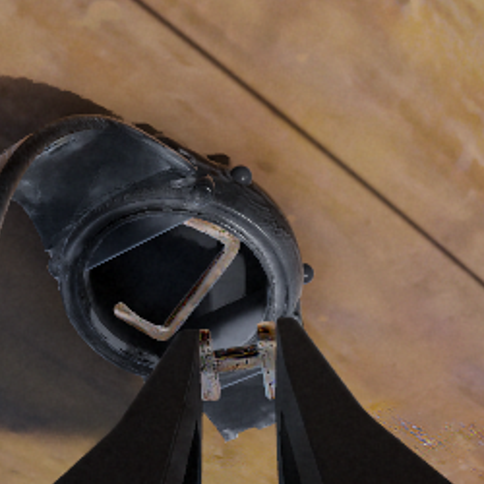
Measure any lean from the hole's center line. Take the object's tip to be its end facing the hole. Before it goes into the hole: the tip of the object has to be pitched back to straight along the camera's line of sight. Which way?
Toward the lens
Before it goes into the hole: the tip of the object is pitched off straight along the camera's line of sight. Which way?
Away from the lens
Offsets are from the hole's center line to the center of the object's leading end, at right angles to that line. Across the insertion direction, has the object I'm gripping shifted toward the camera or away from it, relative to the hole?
It has shifted toward the camera.
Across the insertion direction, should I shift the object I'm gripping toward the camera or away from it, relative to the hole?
I should shift it away from the camera.
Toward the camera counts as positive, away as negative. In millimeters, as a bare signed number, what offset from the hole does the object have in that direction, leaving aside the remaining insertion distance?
2
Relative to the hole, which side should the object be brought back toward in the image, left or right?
Left
